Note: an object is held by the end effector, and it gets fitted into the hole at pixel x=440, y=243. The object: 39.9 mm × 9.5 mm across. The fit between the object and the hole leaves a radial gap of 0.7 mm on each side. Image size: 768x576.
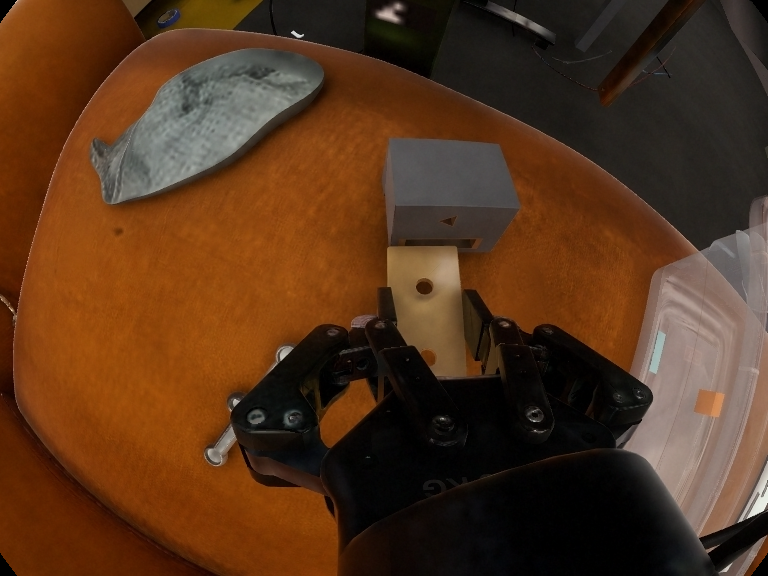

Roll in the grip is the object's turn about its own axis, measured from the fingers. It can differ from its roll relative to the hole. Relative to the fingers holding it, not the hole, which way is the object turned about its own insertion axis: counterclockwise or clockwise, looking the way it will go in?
Counterclockwise
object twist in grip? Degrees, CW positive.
-5.6°
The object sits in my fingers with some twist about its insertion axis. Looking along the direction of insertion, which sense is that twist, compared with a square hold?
Counterclockwise
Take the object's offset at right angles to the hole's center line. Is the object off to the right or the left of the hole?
It's off to the left.
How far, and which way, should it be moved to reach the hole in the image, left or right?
11.0 mm right
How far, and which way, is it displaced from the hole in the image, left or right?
11.0 mm left
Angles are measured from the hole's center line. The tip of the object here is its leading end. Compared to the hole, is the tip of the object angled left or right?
Right.
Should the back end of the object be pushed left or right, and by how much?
Right, 3.2°
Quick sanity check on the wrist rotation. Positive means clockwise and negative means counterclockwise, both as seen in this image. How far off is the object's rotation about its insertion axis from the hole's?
-5.1°
